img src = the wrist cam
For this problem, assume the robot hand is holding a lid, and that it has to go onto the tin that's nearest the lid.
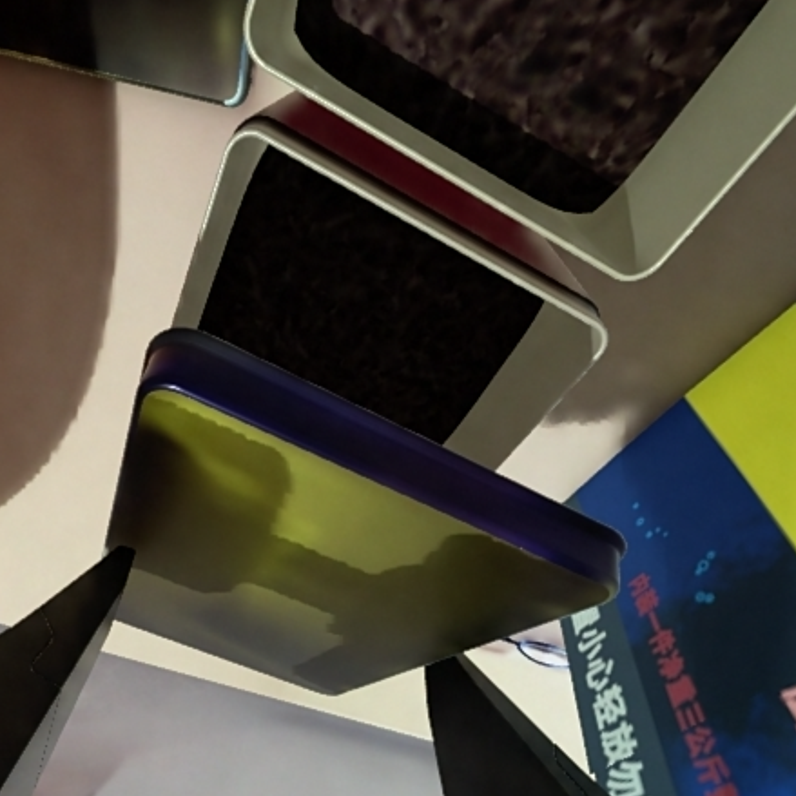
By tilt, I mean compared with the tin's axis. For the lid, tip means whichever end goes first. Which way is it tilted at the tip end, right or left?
right
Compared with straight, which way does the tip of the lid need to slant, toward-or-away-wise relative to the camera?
Away from the camera
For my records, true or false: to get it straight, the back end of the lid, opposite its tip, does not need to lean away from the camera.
True
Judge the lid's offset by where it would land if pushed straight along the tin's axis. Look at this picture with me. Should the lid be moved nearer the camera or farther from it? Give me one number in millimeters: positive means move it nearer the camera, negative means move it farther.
+18.7 mm
